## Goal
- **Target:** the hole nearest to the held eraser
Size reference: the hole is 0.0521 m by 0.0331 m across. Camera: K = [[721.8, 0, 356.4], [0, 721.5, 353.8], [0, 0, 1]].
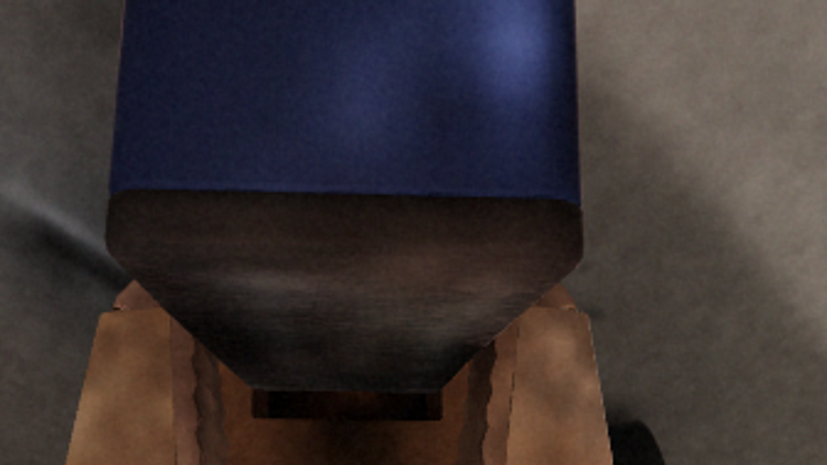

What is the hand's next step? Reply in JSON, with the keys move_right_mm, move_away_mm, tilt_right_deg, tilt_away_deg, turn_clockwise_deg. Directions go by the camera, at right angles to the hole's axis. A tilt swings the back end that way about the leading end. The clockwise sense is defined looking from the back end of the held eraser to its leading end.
{"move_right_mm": 0.3, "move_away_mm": -5.3, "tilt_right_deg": 0, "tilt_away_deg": 7, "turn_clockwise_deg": 0}
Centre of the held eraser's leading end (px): (346,334)
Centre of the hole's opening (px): (347,361)
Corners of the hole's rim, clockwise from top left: (256,304), (439,306), (442,420), (250,418)
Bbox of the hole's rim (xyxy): [250, 304, 442, 420]
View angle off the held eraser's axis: 11.4 deg
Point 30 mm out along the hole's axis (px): (347,325)
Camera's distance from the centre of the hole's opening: 20.1 cm
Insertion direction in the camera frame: [-0.01, 0.29, 0.96]
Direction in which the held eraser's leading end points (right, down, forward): [-0.02, 0.17, 0.99]
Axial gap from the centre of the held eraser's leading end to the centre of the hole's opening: 8.2 mm
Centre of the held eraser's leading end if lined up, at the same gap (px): (347,352)
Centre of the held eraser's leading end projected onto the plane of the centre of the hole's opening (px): (346,343)
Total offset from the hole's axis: 5.3 mm
